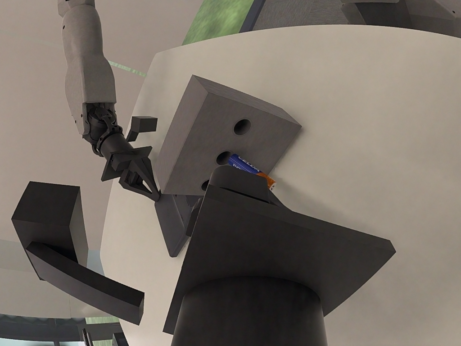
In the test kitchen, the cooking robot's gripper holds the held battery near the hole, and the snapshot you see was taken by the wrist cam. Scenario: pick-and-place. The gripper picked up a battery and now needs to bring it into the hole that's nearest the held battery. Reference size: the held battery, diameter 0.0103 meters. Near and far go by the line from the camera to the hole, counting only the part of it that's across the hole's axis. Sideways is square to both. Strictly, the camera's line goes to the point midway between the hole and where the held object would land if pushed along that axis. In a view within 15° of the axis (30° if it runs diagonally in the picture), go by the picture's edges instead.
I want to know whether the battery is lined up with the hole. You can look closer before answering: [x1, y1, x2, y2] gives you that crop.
[180, 100, 280, 200]
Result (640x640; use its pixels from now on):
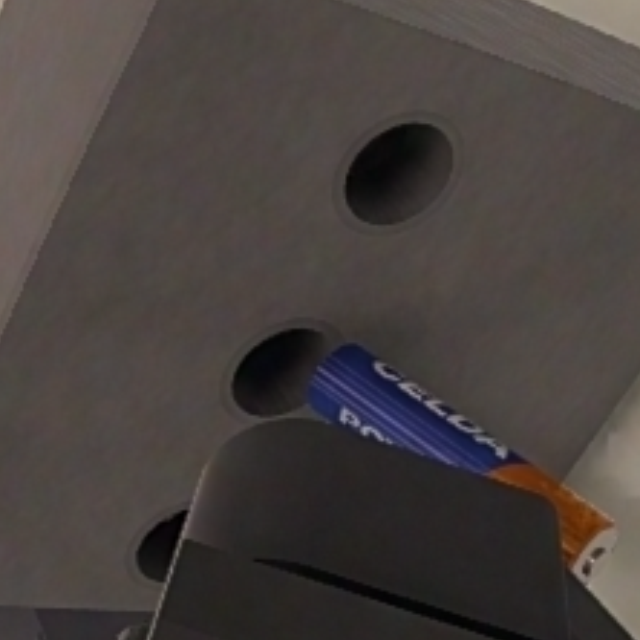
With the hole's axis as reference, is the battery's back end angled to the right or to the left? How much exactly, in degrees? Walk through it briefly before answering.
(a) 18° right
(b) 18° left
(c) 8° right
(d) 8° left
Leading end at (332, 375)
30 mm back along its center line: (506, 498)
If it were straight, that would be at (439, 536)
The difference has a component of 78.4 px to the right
At about 8.45 px/mm, that's 78.4 / 8.45 = 9.3 mm
Its back end leans asin(9.3 / 30) = 18° that way, so its leading end points to the left
Answer: a
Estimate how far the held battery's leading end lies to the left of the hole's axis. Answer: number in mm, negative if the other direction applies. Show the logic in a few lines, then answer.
Leading end at (332, 375), hole at (284, 373)
Gap along the axis ≈ 3.1 mm
Pushed straight in, it lands at (323, 360)
Its miss has a component of 39.6 px to the right
Scale that way ≈ 7.68 px/mm
Offset = 39.6 / 7.68 = 5.2 mm
Answer: -5.2
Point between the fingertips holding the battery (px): (472, 537)
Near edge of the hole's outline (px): (262, 340)
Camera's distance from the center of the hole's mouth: 19.1 cm
